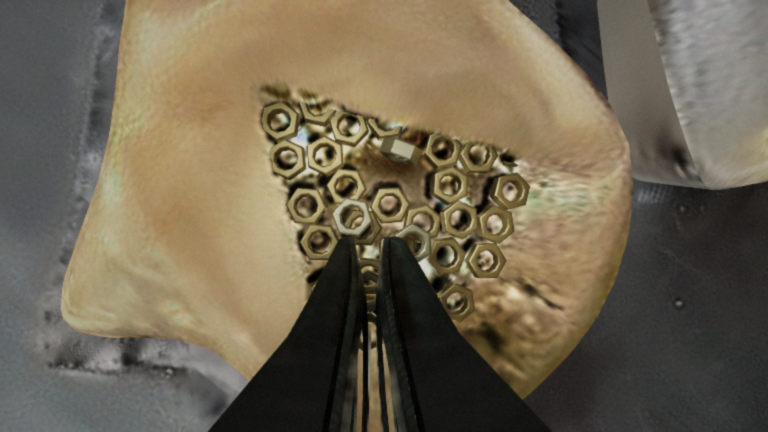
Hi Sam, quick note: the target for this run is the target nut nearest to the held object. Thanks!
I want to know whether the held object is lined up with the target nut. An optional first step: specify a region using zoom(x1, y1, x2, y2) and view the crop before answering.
zoom(320, 250, 430, 360)
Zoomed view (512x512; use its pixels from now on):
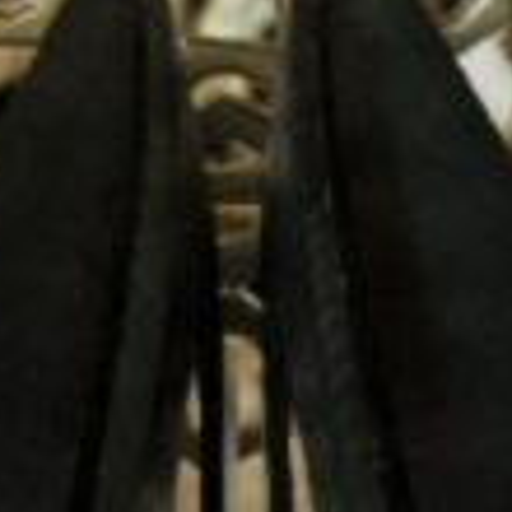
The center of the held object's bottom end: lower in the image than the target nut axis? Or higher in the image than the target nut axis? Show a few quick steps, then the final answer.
Leading end at (227, 183), target nut at (227, 125)
Gap along the axis ≈ 1.8 mm
Pushed straight on, it lands at (225, 178)
Its miss has a component of 53.2 px toward the bottom of the picture
Scale that way ≈ 20.7 px/mm
Offset = 53.2 / 20.7 = 2.6 mm
So: Lower
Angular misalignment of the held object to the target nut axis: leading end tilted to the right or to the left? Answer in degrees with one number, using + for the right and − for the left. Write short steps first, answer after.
Leading end at (227, 183)
10 mm back along its center line: (227, 214)
If it were straight, that would be at (239, 214)
The difference has a component of 12.3 px to the left
At about 23.27 px/mm, that's 12.3 / 23.27 = 0.5 mm
Its tail end leans asin(0.5 / 10) = 3° that way, so its leading end points to the right
So: +3
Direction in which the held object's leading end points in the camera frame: [-0.03, 0.03, 1.00]
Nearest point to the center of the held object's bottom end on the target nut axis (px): (229, 129)
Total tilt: 3 deg
